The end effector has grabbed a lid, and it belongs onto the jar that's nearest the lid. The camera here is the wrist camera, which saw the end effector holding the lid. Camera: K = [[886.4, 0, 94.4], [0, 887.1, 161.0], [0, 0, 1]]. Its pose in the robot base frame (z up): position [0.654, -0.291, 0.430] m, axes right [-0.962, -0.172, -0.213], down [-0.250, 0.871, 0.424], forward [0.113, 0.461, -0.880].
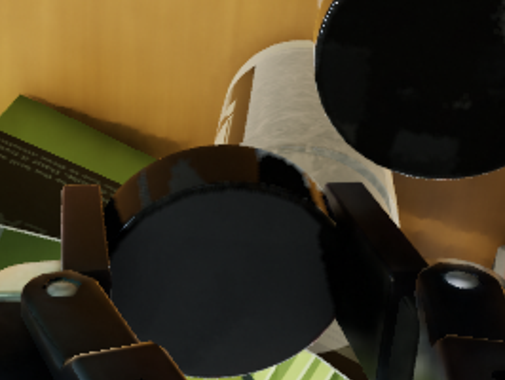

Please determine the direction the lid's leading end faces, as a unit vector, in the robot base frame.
[0.25, -0.08, -0.97]
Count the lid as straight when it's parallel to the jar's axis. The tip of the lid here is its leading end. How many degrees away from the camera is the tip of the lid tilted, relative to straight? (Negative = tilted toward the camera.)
-7°
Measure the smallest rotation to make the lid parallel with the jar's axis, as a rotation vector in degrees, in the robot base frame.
[5, 14, 0]
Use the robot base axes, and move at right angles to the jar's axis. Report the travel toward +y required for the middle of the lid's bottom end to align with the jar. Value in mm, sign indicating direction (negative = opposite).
7
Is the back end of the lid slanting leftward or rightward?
It slants rightward.
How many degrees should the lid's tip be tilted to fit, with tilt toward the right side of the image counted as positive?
13°
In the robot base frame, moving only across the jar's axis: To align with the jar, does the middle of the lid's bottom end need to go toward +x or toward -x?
-x
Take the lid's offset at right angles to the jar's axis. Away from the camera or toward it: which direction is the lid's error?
Toward the camera.
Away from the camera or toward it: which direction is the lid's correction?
Away from the camera.
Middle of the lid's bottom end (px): (213, 245)
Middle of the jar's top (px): (296, 236)
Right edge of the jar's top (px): (399, 248)
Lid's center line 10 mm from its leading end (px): (221, 280)
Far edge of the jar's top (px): (286, 317)
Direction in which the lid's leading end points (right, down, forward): [-0.02, -0.54, 0.84]
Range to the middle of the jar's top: 19.5 cm
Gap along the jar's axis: 24 mm
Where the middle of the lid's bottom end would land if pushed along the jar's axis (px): (224, 188)
